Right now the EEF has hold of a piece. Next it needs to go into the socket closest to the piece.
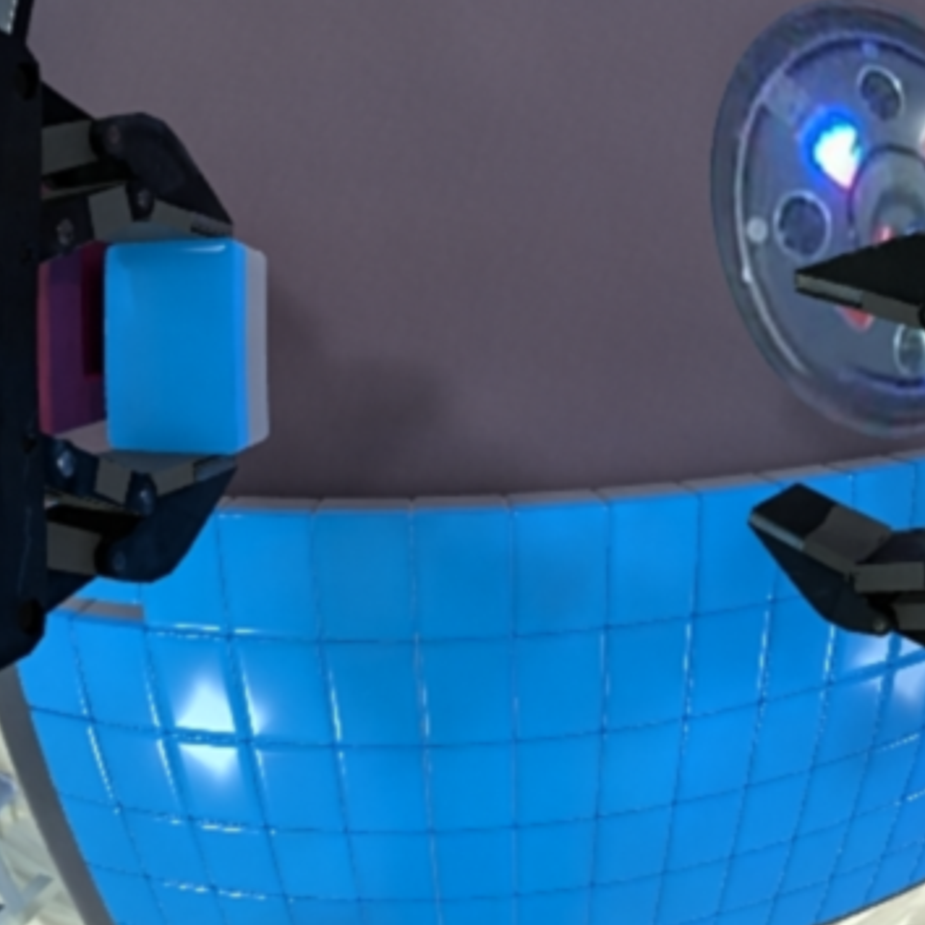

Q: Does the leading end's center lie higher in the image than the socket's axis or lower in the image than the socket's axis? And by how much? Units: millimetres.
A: lower, 17.5 mm
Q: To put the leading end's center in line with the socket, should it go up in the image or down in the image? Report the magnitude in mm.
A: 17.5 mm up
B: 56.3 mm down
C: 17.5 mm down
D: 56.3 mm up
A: A
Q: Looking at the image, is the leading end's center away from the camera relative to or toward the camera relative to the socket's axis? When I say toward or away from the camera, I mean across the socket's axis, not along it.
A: toward
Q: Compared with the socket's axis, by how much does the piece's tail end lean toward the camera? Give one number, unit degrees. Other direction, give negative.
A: 3
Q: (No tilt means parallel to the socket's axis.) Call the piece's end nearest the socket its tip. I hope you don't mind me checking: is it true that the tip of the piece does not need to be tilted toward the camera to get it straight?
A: No
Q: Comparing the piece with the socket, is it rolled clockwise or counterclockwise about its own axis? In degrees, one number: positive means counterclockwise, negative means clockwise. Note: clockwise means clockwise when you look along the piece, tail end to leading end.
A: -2
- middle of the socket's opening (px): [105, 282]
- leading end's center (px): [127, 346]
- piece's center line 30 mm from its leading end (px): [228, 346]
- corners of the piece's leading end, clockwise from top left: [104, 245], [150, 257], [153, 435], [107, 448]
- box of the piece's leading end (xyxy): [104, 245, 153, 448]
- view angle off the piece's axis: 61°
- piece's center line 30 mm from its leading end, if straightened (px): [230, 345]
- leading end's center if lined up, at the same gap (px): [134, 281]
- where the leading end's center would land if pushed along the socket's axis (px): [98, 346]
